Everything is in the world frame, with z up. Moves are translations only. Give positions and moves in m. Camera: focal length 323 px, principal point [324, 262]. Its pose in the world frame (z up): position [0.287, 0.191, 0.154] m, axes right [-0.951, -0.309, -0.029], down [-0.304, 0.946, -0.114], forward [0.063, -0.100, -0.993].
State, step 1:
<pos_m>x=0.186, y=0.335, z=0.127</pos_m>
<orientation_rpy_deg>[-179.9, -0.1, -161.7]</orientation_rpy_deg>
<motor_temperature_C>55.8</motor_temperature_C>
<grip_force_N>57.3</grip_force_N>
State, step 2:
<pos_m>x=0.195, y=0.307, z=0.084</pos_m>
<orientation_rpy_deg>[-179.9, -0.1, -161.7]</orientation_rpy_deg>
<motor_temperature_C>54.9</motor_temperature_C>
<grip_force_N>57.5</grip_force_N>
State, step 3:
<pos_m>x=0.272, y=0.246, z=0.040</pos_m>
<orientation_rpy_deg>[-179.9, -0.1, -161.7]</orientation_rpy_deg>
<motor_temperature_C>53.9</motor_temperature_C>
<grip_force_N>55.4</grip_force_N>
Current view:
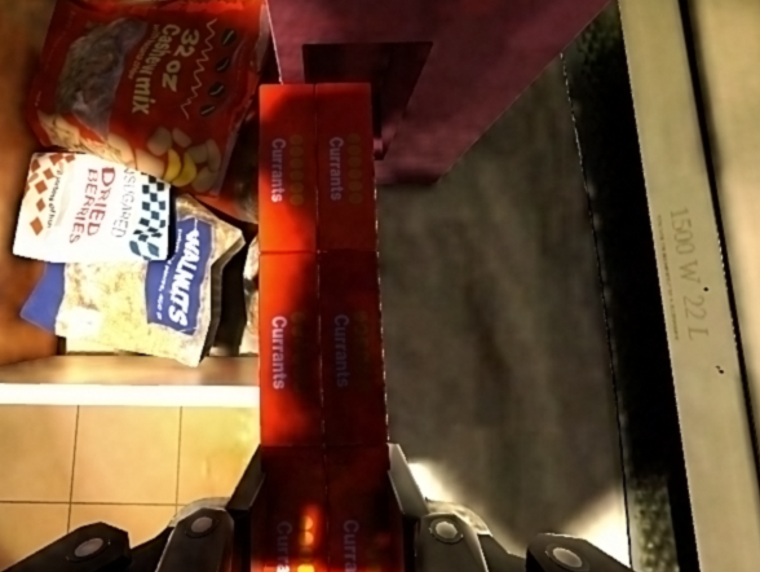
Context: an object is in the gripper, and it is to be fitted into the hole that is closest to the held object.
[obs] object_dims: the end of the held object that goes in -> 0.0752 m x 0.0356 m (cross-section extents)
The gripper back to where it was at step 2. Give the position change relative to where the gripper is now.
x=-0.077, y=0.061, z=0.044

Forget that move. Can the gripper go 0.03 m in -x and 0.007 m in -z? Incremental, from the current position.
x=-0.030, y=0.000, z=-0.007

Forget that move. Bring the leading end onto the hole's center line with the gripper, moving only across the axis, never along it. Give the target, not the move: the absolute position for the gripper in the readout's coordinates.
x=0.258, y=0.241, z=0.052
